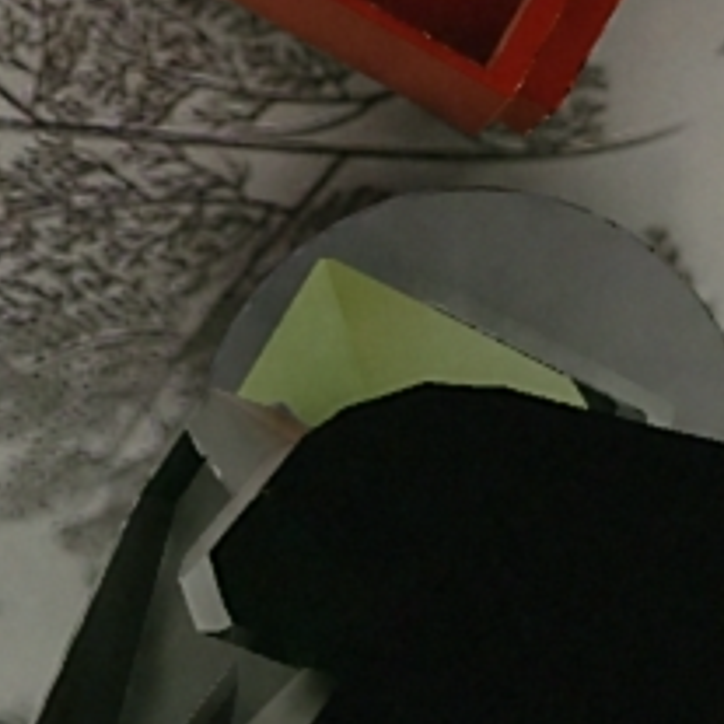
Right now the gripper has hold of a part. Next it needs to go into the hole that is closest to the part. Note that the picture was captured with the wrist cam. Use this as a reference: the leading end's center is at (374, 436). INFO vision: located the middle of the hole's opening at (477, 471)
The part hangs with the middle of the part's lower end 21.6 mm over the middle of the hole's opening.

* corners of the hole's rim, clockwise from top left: (422, 295), (652, 415), (532, 645), (301, 528)
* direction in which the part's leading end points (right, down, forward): [-0.17, -0.41, 0.90]
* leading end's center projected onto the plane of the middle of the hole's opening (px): (368, 412)
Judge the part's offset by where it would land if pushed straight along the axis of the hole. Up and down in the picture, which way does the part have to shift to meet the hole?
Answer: Down
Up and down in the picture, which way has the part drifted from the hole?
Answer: Up
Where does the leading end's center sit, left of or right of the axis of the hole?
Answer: left
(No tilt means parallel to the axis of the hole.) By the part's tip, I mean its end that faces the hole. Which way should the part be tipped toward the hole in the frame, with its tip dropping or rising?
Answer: dropping
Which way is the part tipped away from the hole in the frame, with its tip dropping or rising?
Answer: rising
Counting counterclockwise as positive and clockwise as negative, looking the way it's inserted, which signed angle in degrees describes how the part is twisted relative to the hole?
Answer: -1.5°
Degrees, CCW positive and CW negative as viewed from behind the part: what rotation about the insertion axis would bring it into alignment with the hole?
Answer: 1.5°
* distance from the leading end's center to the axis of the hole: 12.5 mm
